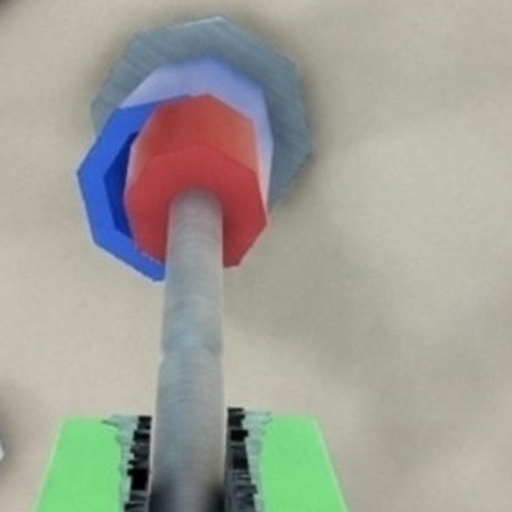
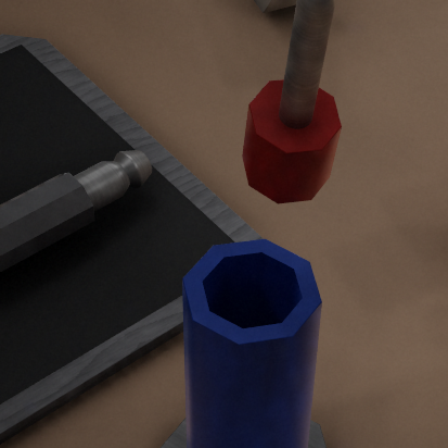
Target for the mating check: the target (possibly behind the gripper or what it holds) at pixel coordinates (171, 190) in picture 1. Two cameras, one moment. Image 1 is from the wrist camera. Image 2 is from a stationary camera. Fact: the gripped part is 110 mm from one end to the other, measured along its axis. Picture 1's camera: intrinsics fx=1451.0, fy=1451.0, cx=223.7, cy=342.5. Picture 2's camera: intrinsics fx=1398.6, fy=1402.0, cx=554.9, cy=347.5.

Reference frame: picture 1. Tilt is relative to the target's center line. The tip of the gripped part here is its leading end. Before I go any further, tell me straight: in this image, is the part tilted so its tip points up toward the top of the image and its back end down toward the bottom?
Yes
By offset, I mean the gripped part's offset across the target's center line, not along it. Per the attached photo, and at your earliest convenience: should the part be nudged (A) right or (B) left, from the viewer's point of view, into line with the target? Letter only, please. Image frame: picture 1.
B
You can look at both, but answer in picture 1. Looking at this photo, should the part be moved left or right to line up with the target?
It should be moved left.
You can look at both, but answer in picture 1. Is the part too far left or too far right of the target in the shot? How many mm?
Right, 7 mm
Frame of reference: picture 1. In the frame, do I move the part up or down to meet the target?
down
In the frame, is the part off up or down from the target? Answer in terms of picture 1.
up
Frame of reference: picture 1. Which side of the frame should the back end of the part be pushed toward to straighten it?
Left
